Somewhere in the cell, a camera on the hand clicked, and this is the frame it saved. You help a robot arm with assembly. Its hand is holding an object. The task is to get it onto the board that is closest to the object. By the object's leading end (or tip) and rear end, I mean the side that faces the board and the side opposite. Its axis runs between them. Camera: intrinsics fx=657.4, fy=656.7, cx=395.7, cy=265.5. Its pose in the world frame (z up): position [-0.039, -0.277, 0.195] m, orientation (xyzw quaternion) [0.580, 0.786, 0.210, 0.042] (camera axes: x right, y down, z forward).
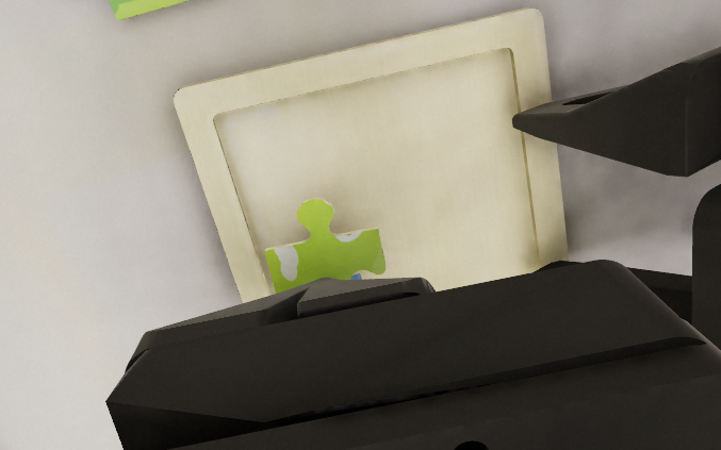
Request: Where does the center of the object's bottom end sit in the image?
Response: (334, 290)
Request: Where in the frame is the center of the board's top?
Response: (396, 219)
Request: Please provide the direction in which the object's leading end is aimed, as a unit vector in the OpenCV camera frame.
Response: [-0.04, -0.29, 0.96]
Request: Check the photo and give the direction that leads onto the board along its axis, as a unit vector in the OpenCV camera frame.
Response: [-0.18, -0.38, 0.91]
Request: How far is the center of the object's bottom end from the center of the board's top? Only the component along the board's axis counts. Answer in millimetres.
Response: 36 mm
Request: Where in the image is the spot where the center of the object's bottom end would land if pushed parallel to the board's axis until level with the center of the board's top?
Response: (323, 242)
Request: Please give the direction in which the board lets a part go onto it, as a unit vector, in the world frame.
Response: [0.00, 0.00, -1.00]
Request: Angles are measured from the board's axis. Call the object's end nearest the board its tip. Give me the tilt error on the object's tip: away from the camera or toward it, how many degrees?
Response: Away from the camera, 8°
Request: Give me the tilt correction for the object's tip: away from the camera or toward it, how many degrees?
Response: Toward the camera, 8°
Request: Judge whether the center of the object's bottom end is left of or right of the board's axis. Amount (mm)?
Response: 24 mm left
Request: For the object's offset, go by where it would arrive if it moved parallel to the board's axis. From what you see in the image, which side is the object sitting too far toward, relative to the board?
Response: The left
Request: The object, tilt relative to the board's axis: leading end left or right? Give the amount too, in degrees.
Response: 5° right
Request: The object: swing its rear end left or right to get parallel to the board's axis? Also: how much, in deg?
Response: 5° right
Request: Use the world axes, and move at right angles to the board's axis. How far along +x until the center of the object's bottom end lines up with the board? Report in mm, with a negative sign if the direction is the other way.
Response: -13
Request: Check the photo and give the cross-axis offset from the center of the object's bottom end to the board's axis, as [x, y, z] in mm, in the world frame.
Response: [-13.3, 19.5, 0.0]
